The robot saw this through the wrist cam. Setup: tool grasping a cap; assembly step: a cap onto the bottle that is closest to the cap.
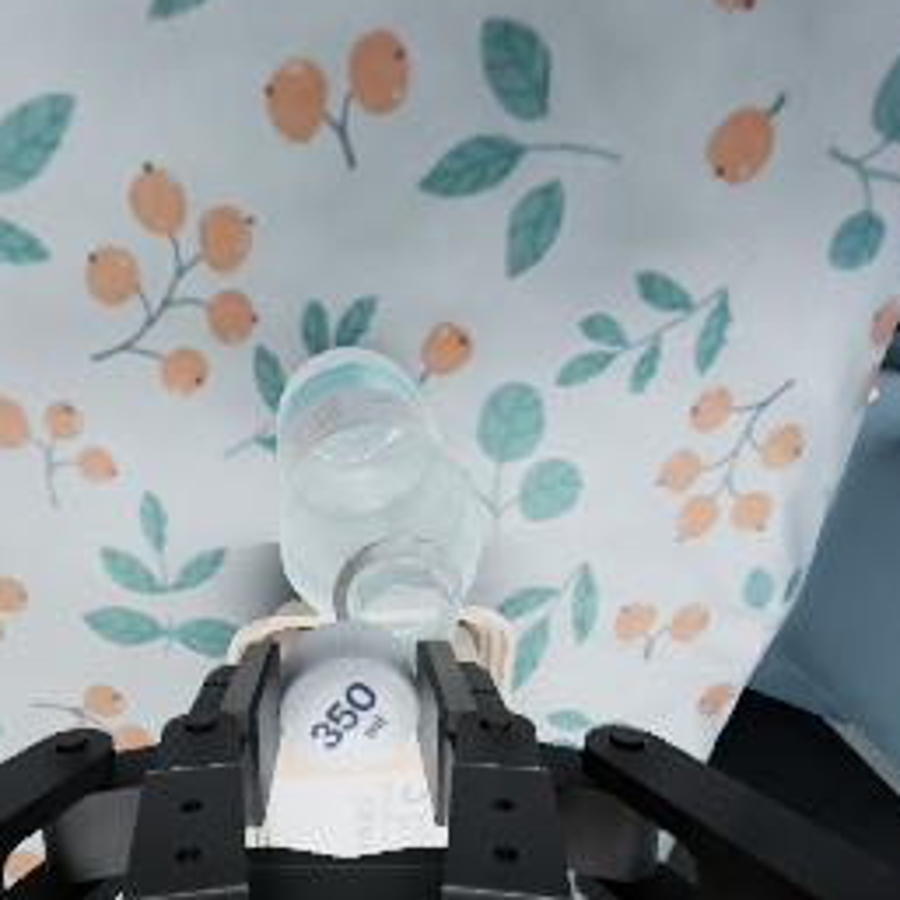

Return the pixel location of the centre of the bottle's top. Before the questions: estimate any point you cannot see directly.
(407, 629)

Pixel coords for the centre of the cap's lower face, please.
(346, 675)

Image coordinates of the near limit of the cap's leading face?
(333, 620)

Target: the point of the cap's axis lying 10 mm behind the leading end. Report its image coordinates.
(348, 703)

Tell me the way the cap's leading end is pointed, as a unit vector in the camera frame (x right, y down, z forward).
[-0.04, -0.48, 0.88]

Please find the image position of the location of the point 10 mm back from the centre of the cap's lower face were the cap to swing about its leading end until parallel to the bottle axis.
(350, 704)

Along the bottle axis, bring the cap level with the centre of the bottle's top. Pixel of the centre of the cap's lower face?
(343, 653)
